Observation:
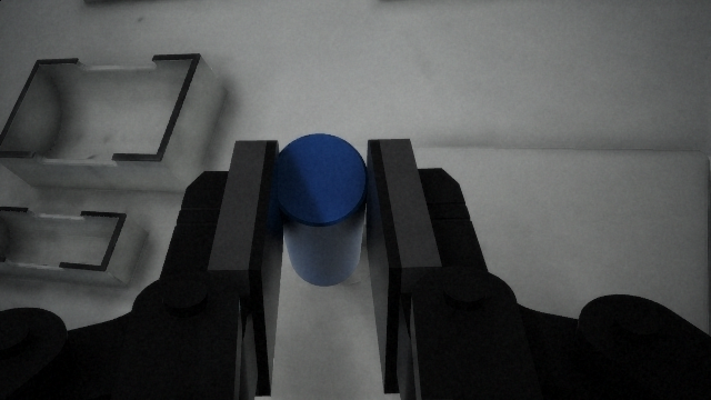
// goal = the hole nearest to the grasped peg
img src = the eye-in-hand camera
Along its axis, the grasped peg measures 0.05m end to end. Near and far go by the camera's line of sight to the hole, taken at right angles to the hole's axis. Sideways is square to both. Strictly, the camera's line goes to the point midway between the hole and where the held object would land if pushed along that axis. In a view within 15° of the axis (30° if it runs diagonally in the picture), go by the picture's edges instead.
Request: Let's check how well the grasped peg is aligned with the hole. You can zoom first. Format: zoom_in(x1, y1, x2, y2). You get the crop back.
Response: zoom_in(110, 80, 430, 400)
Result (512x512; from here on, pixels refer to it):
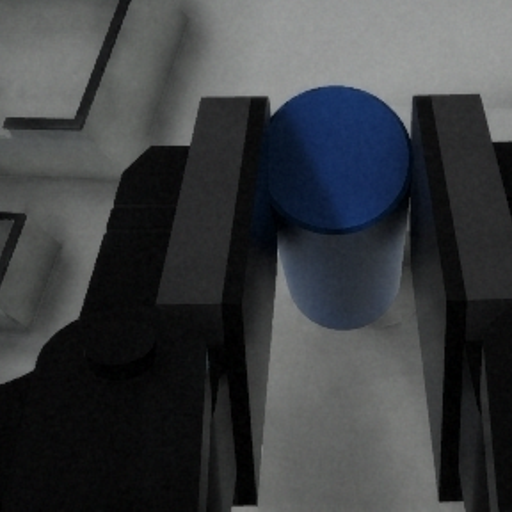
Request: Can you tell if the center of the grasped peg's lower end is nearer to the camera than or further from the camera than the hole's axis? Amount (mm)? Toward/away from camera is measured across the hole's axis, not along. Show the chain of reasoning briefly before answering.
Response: Bottom at (343, 274), hole at (383, 276)
Gap along the axis ≈ 19.1 mm
Pushed straight in, it lands at (386, 327)
Its miss has a component of 41.8 px nearer to the camera
Scale that way ≈ 5.54 px/mm
Offset = 41.8 / 5.54 = 7.5 mm
Answer: 7.5 mm nearer
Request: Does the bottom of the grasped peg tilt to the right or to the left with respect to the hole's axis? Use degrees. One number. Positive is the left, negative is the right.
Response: +9
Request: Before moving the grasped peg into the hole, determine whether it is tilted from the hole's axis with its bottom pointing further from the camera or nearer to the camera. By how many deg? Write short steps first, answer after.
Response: Bottom at (343, 274)
50 mm back along its center line: (337, 158)
If it were straight, that would be at (181, 78)
The difference has a component of 133.3 px nearer to the camera
At about 7.26 px/mm, that's 133.3 / 7.26 = 18.4 mm
Its tail end leans asin(18.4 / 50) = 22° that way, so its bottom points further from the camera
Answer: 22° further
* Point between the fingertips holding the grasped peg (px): (343, 209)
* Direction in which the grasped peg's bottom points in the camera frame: [-0.03, 0.30, 0.95]
